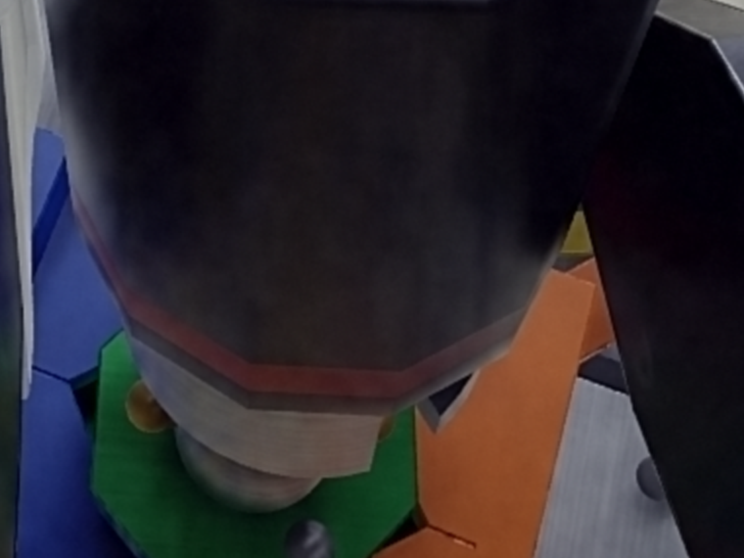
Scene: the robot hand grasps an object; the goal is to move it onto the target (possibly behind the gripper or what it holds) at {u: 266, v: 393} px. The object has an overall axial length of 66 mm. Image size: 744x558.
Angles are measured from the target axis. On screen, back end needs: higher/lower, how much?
Lower, 12°
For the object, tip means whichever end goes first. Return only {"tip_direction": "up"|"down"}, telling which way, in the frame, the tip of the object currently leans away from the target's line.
{"tip_direction": "down"}
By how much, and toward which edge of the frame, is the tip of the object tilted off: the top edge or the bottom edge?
12° toward the bottom edge
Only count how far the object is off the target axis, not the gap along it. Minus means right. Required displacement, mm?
3 mm
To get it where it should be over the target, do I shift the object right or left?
left
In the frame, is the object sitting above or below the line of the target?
Above
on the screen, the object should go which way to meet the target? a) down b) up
a
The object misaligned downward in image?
No
